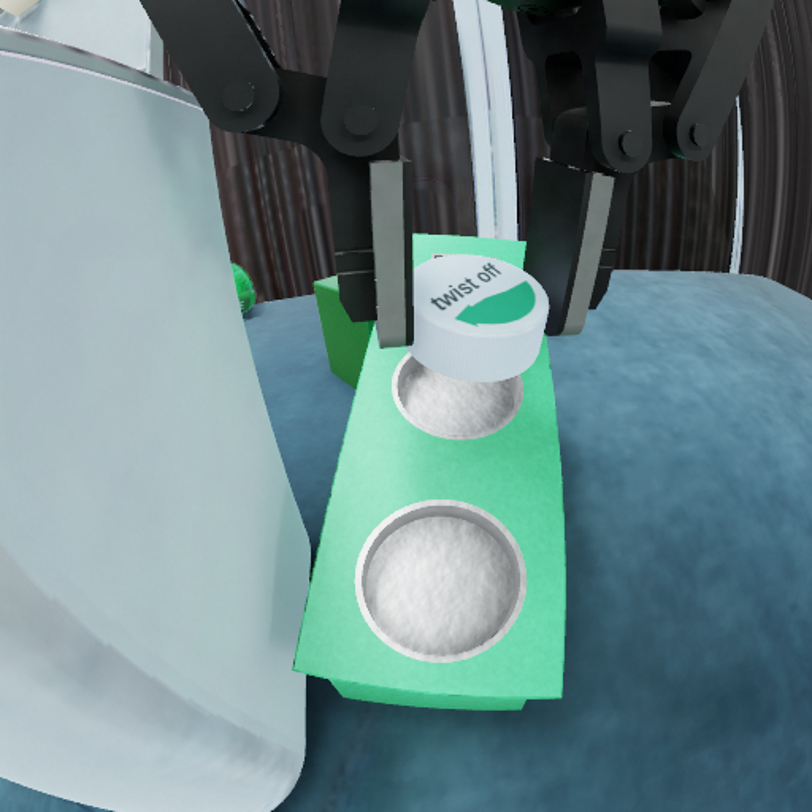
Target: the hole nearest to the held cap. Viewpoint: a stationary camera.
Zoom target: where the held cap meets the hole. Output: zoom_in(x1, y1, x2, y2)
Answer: zoom_in(350, 190, 630, 470)
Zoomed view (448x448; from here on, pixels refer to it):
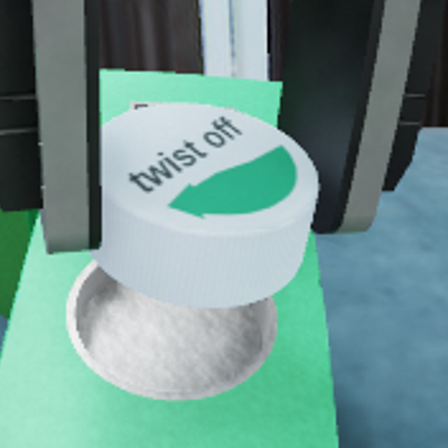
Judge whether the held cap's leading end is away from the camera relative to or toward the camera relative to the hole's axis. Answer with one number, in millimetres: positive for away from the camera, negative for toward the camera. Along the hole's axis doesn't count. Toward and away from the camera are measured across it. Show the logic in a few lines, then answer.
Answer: Leading end at [193, 227], hole at [172, 309]
Gap along the axis ≈ 22.6 mm
Pushed straight in, it lands at [183, 324]
Its miss has a component of 13.3 px toward the camera
Scale that way ≈ 4.44 px/mm
Offset = 13.3 / 4.44 = 3.0 mm
Answer: -3.0
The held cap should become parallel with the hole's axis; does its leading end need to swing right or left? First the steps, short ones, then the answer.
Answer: Leading end at [193, 227]
10 mm back along its center line: [202, 171]
If it were straight, that would be at [198, 174]
The difference has a component of 3.6 px right
At about 7.35 px/mm, that's 3.6 / 7.35 = 0.5 mm
Its rear end leans asin(0.5 / 10) = 3° that way, so its leading end points left
Answer: right
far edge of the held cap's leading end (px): [197, 166]
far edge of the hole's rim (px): [179, 241]
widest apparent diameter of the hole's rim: 195 px
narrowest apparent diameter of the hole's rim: 150 px
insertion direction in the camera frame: [0.04, 0.60, 0.80]
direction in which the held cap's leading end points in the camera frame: [-0.02, 0.65, 0.76]
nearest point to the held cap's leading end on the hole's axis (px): [180, 212]
